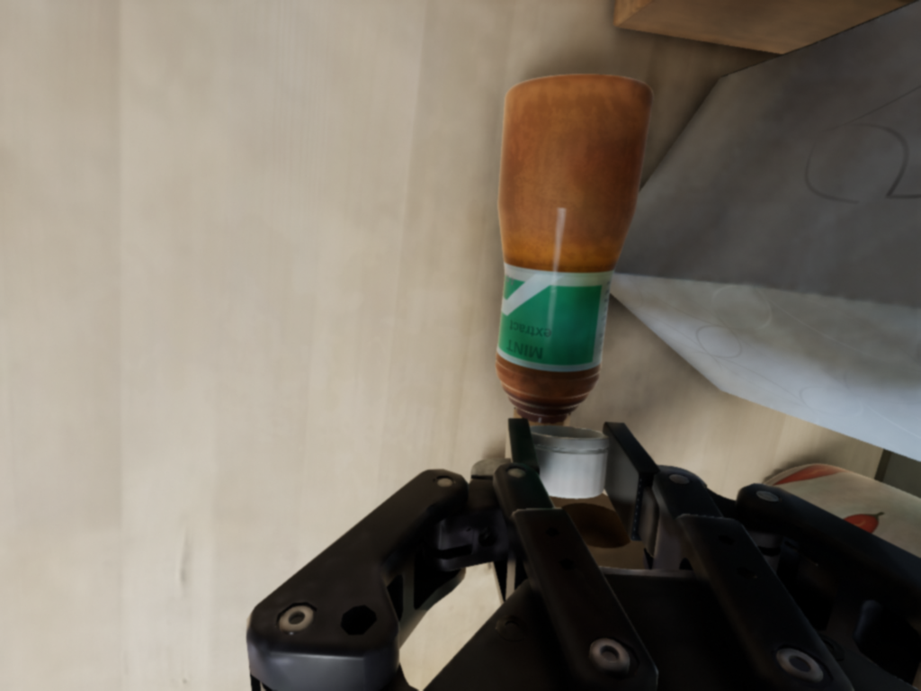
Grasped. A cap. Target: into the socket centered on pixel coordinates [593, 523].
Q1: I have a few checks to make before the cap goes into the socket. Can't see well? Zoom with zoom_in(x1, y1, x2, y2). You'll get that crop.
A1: zoom_in(360, 360, 690, 690)
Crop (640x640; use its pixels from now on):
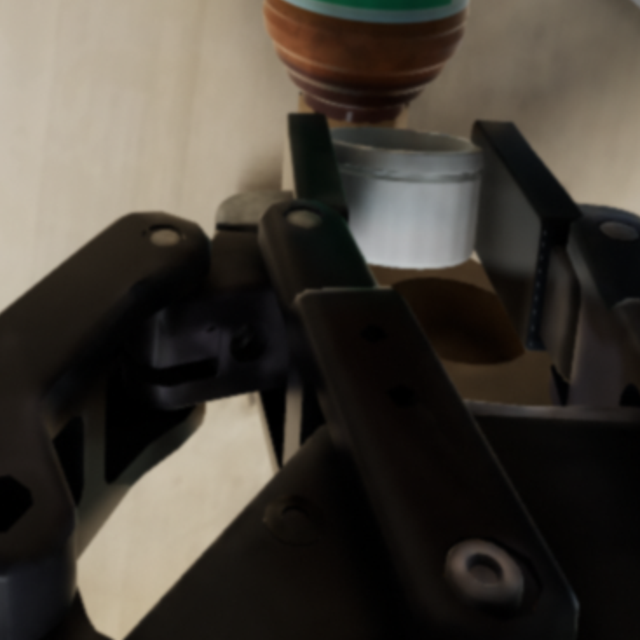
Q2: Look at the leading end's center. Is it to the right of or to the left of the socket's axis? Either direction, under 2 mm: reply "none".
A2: Left
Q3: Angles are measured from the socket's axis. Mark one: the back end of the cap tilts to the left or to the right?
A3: left
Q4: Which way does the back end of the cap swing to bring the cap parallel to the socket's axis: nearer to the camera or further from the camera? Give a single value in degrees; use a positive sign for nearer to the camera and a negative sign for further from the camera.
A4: 13
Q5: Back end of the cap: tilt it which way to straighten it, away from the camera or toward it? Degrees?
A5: Toward the camera, 13°
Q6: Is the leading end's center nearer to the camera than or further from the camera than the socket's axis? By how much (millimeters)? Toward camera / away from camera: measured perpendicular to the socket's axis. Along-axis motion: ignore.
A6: Nearer, 19.9 mm
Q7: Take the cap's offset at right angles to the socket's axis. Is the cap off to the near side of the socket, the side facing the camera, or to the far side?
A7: near
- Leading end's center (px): (392, 248)
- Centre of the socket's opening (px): (453, 317)
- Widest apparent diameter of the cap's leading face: 160 px
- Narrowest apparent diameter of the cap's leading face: 40 px
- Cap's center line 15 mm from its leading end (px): (396, 164)
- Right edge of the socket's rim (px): (533, 334)
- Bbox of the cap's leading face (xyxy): [315, 228, 473, 272]
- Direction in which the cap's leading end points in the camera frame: [-0.05, 1.00, -0.03]
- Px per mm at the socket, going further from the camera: 2.7
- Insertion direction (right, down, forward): [-0.05, 0.98, 0.20]
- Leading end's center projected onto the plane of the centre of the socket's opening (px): (380, 361)
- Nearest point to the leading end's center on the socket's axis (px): (466, 213)
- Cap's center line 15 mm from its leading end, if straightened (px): (400, 170)
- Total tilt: 13°
